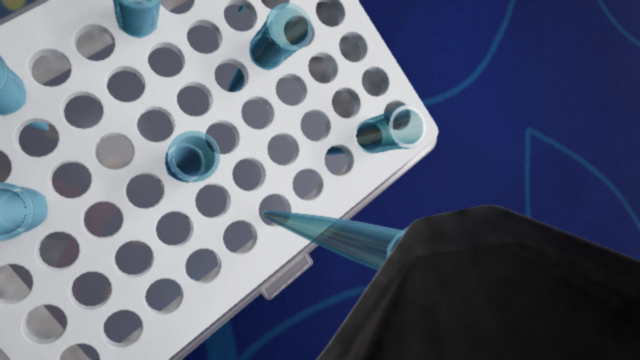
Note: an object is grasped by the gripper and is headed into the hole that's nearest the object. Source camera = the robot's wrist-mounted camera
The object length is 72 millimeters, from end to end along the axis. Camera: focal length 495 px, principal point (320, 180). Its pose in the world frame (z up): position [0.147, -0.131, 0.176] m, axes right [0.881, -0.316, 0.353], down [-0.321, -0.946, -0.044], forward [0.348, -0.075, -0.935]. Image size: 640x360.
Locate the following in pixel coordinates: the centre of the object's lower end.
(265, 213)
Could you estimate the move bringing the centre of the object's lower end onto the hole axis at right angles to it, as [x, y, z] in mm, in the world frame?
[2.6, -0.1, 0.0]
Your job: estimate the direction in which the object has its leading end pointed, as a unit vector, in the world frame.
[-0.12, 0.15, -0.98]
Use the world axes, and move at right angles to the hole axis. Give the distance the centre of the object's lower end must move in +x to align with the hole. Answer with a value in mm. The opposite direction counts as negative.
2.6
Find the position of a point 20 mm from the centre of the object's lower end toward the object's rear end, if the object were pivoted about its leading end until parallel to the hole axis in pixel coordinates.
(289, 215)
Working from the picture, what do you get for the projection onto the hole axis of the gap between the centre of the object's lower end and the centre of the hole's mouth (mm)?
0.2
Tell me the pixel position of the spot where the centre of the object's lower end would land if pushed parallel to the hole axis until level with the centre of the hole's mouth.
(264, 213)
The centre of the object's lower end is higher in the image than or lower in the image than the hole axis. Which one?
Lower
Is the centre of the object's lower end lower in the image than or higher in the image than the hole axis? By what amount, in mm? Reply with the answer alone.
0.8 mm lower
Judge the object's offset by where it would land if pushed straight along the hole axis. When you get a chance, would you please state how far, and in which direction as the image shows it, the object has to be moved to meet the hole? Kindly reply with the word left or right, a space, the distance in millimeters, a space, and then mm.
right 2.5 mm
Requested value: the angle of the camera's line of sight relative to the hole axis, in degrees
16
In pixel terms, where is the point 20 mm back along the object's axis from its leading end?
(305, 225)
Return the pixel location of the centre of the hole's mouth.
(274, 210)
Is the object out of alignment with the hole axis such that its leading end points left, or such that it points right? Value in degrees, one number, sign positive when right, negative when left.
-10
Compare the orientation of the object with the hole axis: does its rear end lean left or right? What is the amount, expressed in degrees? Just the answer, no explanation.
10° right
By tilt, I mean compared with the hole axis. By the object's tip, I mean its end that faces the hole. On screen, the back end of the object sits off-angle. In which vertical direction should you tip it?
Up
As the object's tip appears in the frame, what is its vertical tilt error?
Tip tilted up
